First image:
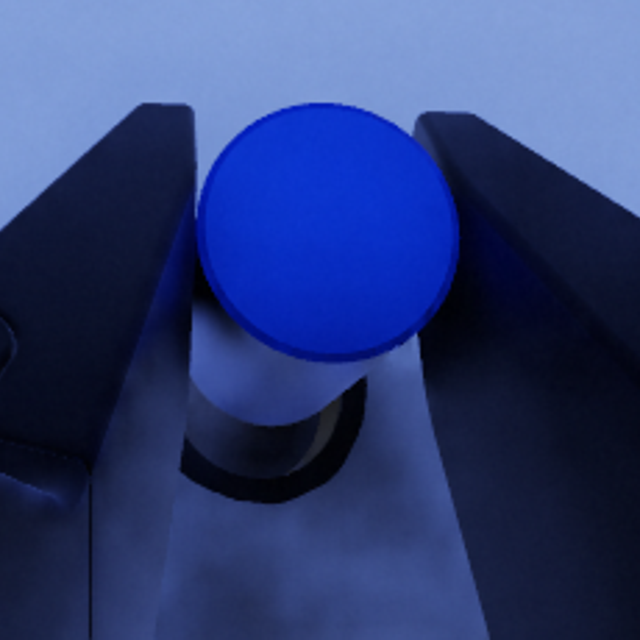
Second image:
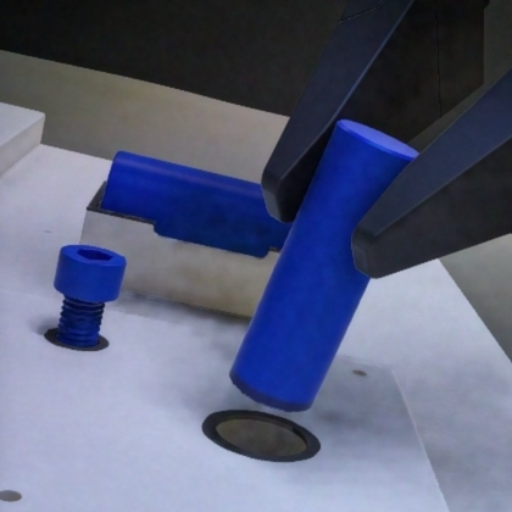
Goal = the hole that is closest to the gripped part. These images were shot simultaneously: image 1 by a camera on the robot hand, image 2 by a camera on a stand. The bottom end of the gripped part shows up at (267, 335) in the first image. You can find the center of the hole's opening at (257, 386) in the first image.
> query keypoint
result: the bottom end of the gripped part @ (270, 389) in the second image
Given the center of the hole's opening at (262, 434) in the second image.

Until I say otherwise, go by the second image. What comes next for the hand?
Swing the gripped part's back end 9° to the left and 2° further from the camera, pivoting on its leading end. Shift the gripped part 1 mm to the right and 3 mm further from the camera. Then slide it straight in.
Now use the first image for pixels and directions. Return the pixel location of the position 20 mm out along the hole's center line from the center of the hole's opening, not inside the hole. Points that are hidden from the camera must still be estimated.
(308, 351)
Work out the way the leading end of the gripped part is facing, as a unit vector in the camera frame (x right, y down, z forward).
[0.01, 0.36, 0.93]
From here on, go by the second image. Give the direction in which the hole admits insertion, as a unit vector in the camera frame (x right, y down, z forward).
[-0.27, 0.94, 0.21]
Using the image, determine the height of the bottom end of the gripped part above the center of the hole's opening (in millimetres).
10 mm
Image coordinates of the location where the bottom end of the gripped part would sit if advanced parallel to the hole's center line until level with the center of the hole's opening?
(257, 440)
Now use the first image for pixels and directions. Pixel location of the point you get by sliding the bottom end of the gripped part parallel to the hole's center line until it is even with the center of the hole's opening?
(244, 354)
